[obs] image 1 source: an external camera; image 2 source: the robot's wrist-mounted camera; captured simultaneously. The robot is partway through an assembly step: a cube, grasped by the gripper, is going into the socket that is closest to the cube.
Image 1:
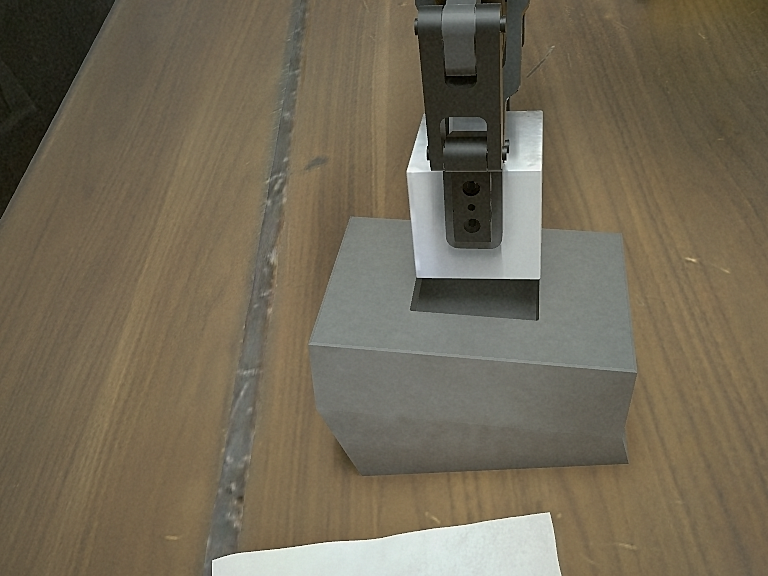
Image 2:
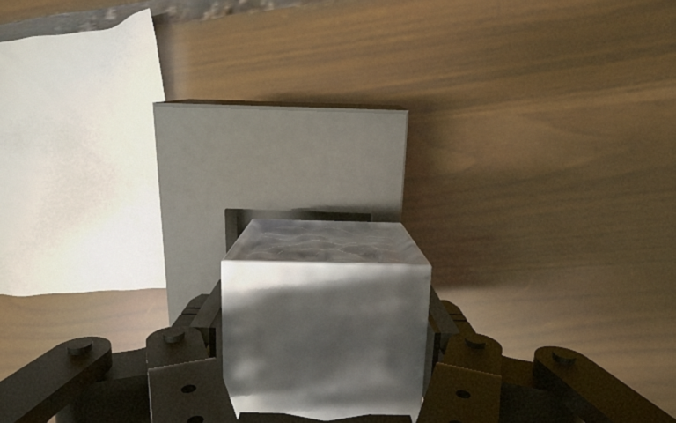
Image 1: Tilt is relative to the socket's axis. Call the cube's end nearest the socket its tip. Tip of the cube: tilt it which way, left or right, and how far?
4° to the left
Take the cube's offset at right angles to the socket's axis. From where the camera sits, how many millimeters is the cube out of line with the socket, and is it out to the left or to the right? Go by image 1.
0.9 mm, to the right
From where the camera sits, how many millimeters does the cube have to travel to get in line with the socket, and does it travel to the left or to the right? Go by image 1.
0.9 mm, to the left
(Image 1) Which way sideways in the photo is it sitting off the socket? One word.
right
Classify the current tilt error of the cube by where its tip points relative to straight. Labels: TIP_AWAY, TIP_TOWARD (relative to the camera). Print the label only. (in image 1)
TIP_TOWARD
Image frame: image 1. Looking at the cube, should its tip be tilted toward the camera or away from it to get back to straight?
away
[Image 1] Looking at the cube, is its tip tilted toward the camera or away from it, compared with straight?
toward
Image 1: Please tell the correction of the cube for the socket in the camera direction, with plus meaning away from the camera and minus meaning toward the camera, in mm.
-11.0 mm
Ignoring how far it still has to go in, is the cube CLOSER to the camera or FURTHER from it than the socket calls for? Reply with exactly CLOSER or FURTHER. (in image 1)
FURTHER
